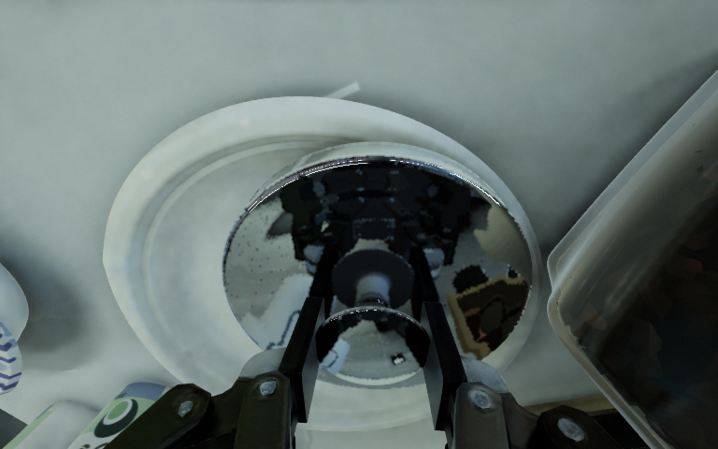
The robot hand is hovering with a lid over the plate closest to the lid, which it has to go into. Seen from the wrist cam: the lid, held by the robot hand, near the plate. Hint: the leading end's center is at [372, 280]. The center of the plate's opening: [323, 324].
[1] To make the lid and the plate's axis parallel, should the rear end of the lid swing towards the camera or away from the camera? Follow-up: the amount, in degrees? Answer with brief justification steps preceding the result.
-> Leading end at [372, 280]
30 mm back along its center line: [371, 332]
If it were straight, that would be at [372, 331]
The difference has a component of 1.1 px away from the camera
At about 1.82 px/mm, that's 1.1 / 1.82 = 0.6 mm
Its rear end leans asin(0.6 / 30) = 1° that way, so its leading end points towards the camera
Answer: 1° towards
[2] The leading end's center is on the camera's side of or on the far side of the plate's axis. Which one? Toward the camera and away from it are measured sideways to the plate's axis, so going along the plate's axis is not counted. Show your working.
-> Leading end at [372, 280], plate at [323, 324]
Gap along the axis ≈ 3.1 mm
Pushed straight in, it lands at [372, 275]
Its miss has a component of 53.8 px towards the camera
Scale that way ≈ 1.44 px/mm
Offset = 53.8 / 1.44 = 37.4 mm
Answer: Camera's side
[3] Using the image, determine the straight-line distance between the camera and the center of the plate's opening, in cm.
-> 16.7 cm
